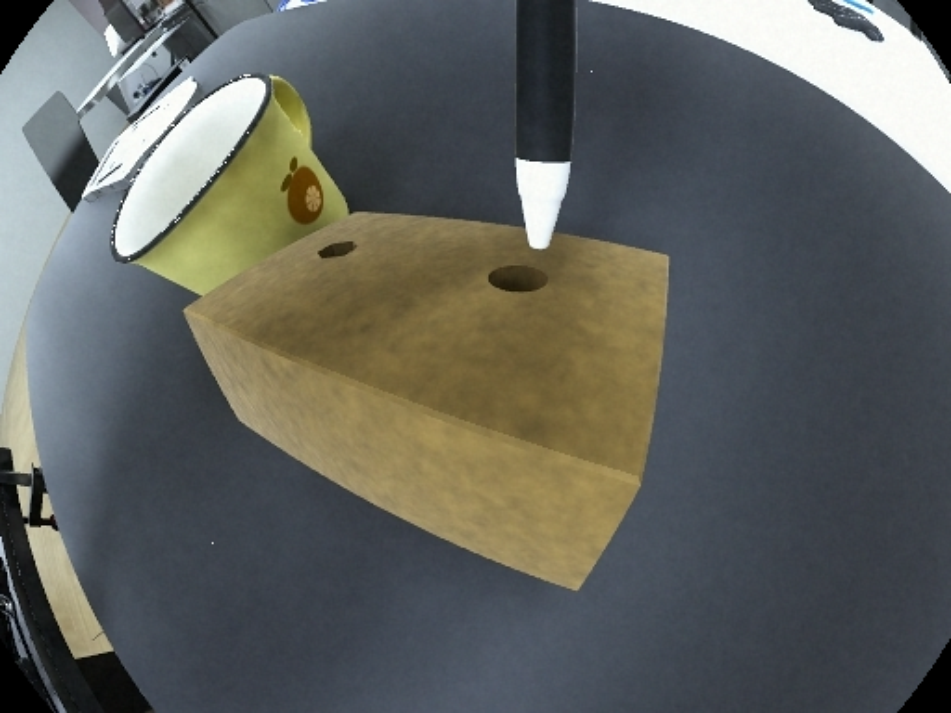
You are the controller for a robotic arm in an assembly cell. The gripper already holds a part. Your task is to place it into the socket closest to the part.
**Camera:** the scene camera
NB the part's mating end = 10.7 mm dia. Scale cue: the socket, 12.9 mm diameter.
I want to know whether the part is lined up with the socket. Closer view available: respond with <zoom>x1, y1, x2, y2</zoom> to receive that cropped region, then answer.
<zoom>420, 70, 680, 330</zoom>
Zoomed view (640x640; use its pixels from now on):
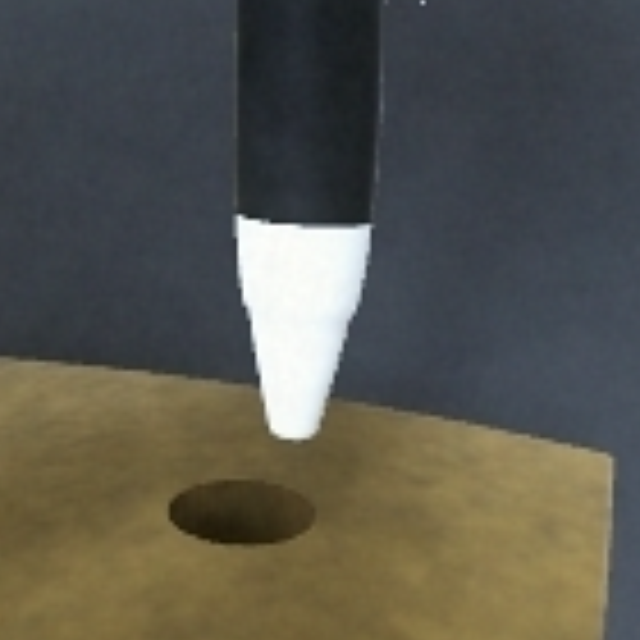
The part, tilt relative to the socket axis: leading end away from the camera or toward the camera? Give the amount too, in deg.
1° away
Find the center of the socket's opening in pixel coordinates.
(241, 510)
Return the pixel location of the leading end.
(292, 431)
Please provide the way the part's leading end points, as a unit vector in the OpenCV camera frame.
[0.02, 0.78, 0.63]
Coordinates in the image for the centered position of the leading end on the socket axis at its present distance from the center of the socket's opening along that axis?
(243, 431)
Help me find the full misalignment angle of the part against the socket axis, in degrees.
1
